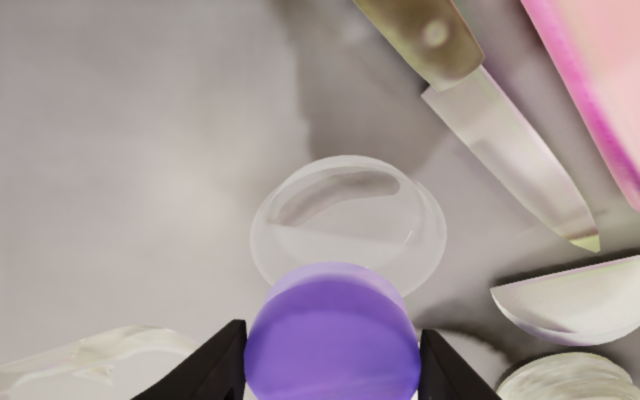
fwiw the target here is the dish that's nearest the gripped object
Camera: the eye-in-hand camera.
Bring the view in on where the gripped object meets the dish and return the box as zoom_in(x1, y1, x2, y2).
zoom_in(180, 10, 570, 400)
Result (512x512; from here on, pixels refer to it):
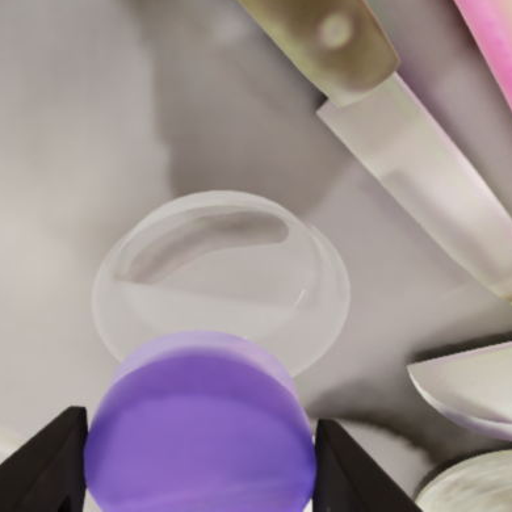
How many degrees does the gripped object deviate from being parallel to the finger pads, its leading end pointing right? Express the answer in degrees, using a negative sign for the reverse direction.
0
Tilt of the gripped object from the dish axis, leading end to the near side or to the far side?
far side
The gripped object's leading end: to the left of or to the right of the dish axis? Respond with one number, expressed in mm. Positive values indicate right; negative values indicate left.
-5
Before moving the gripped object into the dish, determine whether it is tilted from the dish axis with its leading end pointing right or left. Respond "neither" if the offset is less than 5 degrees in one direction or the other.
neither
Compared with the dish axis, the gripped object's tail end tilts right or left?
left
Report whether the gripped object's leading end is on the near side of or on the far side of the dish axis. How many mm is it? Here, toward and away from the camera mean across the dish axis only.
0 mm
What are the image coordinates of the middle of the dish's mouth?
(220, 308)
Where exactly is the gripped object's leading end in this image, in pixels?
(202, 407)
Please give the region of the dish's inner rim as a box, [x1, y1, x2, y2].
[99, 207, 342, 390]
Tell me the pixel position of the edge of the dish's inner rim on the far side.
(224, 390)
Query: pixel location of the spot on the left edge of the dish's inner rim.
(99, 314)
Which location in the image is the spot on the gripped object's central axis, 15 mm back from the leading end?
(198, 465)
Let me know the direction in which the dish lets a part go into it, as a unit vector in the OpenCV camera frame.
[-0.01, -0.59, 0.81]
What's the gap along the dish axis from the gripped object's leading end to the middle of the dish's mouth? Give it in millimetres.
30 mm
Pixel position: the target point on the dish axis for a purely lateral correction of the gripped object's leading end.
(228, 407)
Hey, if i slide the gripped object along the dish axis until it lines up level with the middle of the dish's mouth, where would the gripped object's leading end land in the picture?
(198, 307)
